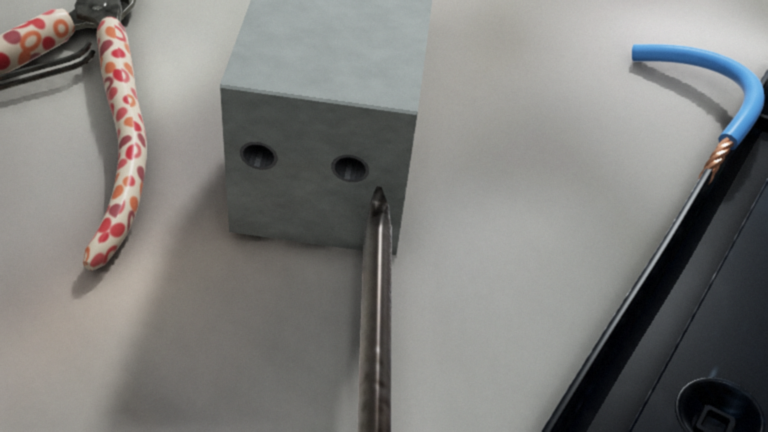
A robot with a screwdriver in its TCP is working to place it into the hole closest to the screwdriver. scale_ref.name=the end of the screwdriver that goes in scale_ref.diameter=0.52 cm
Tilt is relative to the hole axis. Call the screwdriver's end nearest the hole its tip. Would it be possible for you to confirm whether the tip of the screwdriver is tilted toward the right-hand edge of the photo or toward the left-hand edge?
It is tilted toward the left-hand edge.

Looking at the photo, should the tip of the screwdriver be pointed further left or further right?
It should be pointed further right.

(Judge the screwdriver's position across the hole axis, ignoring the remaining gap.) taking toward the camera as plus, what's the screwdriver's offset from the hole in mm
-0.9 mm

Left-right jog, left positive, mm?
6.2 mm

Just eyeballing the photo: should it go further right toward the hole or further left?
It should go further left.

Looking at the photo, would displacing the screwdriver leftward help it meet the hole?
Yes

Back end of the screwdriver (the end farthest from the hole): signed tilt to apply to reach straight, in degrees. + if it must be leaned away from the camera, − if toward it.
4.7°

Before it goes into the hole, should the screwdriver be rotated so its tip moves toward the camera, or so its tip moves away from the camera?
It should be rotated so its tip moves toward the camera.
